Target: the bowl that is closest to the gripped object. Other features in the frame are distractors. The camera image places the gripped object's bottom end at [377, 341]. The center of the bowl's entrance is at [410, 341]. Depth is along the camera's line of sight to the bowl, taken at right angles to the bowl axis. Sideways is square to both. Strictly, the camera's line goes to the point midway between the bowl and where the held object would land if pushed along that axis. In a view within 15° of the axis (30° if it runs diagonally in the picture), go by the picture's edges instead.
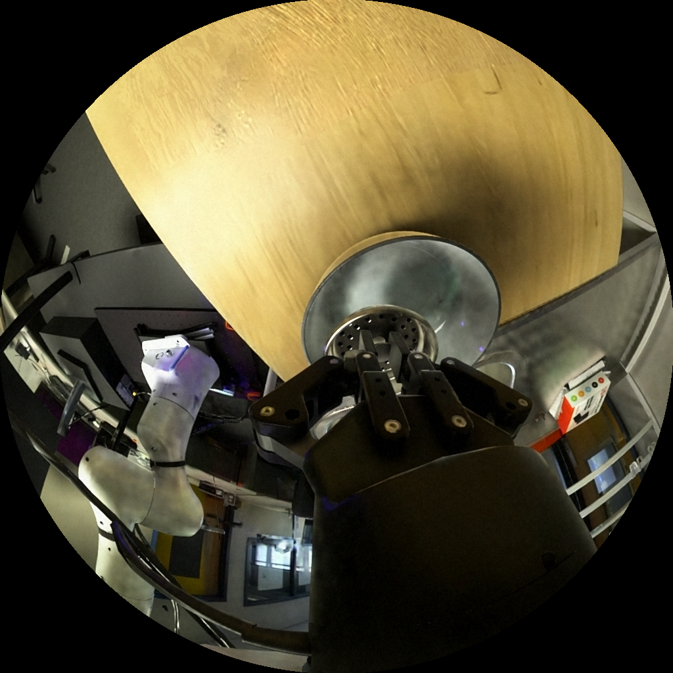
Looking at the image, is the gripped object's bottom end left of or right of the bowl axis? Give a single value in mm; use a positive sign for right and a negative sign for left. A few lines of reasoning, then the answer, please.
Leading end at [377, 341], bowl at [410, 341]
Gap along the axis ≈ 6.5 mm
Pushed straight in, it lands at [376, 336]
Its miss has a component of 30.5 px left
Scale that way ≈ 1.23 px/mm
Offset = 30.5 / 1.23 = 24.8 mm
=> -24.8
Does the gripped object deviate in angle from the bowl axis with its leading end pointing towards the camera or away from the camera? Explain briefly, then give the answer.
If it were straight, the gripped object would be seen about 43° from end-on
It's seen about 37° from end-on
Its back end leans 43 - 37 = 6° towards the camera, so its leading end points away from the camera
=> away
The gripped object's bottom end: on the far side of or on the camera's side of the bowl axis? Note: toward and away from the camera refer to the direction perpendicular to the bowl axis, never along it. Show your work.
Leading end at [377, 341], bowl at [410, 341]
Gap along the axis ≈ 6.5 mm
Pushed straight in, it lands at [376, 336]
Its miss has a component of 15.8 px towards the camera
Scale that way ≈ 0.91 px/mm
Offset = 15.8 / 0.91 = 17.4 mm
=> camera's side
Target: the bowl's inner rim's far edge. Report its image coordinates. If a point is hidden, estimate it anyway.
[422, 395]
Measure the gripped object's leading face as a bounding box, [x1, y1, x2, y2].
[335, 303, 418, 372]
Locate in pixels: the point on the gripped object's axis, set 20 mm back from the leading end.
[381, 358]
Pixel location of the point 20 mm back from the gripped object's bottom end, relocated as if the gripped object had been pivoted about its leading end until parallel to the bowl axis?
[382, 360]
